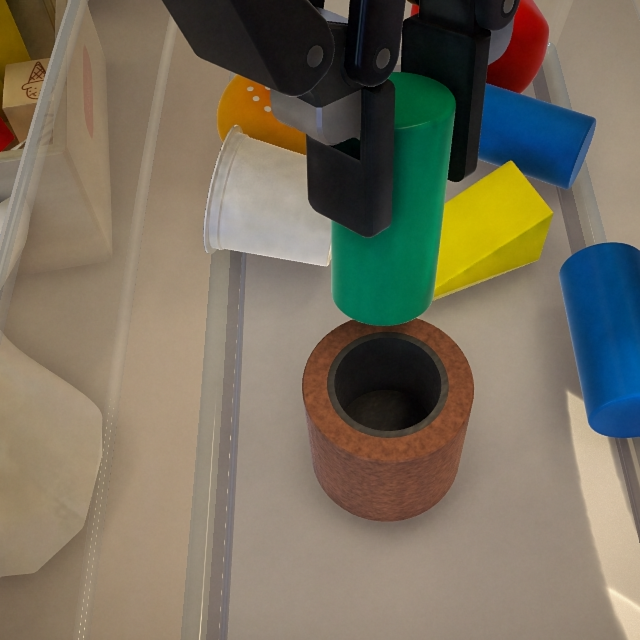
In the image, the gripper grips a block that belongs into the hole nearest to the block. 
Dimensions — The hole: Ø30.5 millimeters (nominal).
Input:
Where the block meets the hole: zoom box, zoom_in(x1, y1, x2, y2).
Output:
zoom_in(240, 140, 570, 470)
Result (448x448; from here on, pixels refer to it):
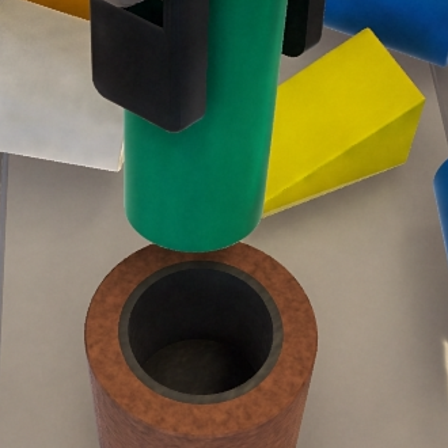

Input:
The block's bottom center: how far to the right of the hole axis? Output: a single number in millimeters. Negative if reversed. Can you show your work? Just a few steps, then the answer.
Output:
Bottom at (193, 208), hole at (200, 329)
Gap along the axis ≈ 16.6 mm
Pushed straight in, it lands at (192, 253)
Its miss has a component of 9.9 px to the left
Scale that way ≈ 4.67 px/mm
Offset = 9.9 / 4.67 = 2.1 mm
Final answer: -2.1

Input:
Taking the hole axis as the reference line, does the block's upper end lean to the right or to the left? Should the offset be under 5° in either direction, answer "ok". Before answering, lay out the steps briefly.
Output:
Bottom at (193, 208)
10 mm back along its center line: (195, 170)
If it were straight, that would be at (194, 179)
The difference has a component of 0.8 px to the right
At about 5.01 px/mm, that's 0.8 / 5.01 = 0.2 mm
Its upper end leans asin(0.2 / 10) = 1° that way, so its bottom points to the left
Final answer: ok

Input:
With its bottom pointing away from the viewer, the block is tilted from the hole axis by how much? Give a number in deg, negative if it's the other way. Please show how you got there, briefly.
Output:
Bottom at (193, 208)
10 mm back along its center line: (195, 170)
If it were straight, that would be at (194, 179)
The difference has a component of 9.6 px away from the viewer
At about 3.94 px/mm, that's 9.6 / 3.94 = 2.4 mm
Its upper end leans asin(2.4 / 10) = 14° that way, so its bottom points toward the viewer
Final answer: -14

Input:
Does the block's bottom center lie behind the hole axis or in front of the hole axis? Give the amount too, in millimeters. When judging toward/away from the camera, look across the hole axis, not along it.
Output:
Behind, 19.1 mm

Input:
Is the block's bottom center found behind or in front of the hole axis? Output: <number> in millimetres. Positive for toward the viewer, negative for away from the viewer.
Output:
-19.1

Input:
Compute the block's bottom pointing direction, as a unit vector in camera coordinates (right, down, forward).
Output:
[0.02, 0.75, 0.66]

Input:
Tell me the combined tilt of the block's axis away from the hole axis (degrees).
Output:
14°
